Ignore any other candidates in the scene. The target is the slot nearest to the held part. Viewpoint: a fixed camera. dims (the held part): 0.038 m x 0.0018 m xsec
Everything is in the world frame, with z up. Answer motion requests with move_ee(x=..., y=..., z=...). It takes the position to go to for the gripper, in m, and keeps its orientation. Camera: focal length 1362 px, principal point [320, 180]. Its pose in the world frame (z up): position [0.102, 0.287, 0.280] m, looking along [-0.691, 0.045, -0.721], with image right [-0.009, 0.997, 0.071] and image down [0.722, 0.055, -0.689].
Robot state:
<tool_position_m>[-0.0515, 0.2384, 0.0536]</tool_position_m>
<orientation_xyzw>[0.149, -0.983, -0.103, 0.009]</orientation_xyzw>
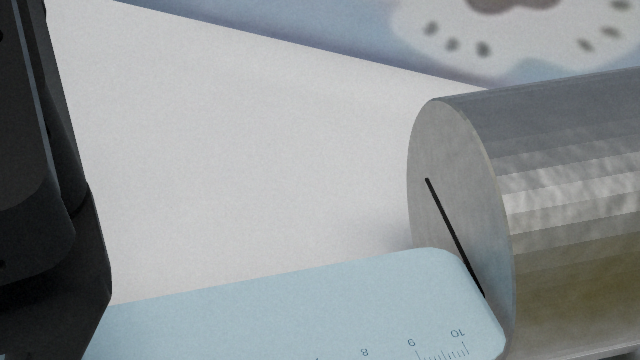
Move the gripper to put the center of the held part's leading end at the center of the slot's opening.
move_ee(x=-0.0701, y=0.2339, z=0.0506)
